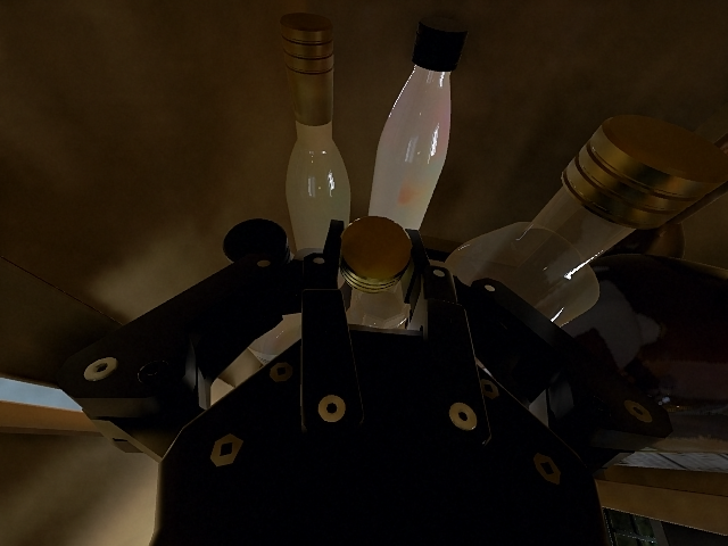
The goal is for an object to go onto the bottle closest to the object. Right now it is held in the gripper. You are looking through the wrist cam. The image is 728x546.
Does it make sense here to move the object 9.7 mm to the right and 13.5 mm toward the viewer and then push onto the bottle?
Not yet. Swing the object's tail end 3° to the left and 11° away from the viewer, pivoting on its bottom. Then make that move, and guide it straight on.
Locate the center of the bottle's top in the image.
(383, 295)
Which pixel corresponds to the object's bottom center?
(371, 262)
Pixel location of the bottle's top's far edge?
(388, 269)
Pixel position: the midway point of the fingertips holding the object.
(372, 241)
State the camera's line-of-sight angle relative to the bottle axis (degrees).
30°
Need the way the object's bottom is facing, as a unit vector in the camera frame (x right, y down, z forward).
[-0.09, 0.38, 0.92]
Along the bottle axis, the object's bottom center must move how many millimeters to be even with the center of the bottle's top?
6.5 mm
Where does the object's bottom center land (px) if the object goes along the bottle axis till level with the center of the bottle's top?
(370, 269)
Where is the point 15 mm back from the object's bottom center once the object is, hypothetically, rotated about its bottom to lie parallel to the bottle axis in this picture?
(375, 243)
